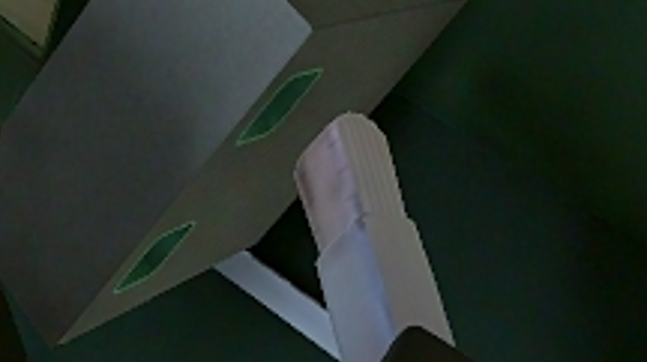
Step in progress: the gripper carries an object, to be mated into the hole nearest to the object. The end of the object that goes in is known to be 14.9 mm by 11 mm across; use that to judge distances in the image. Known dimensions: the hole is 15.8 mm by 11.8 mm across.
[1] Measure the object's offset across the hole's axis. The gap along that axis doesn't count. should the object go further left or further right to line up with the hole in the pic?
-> further left
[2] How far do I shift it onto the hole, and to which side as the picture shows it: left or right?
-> 3.4 mm to the left
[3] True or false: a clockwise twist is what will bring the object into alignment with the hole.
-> True
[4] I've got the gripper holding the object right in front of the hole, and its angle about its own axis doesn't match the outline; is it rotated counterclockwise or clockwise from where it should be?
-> It's rotated 9° counterclockwise from where it should be.
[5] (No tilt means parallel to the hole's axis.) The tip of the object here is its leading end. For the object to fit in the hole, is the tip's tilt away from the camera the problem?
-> Yes
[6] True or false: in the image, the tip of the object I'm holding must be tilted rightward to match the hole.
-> False
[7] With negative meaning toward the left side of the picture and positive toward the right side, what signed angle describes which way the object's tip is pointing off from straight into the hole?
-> +22°
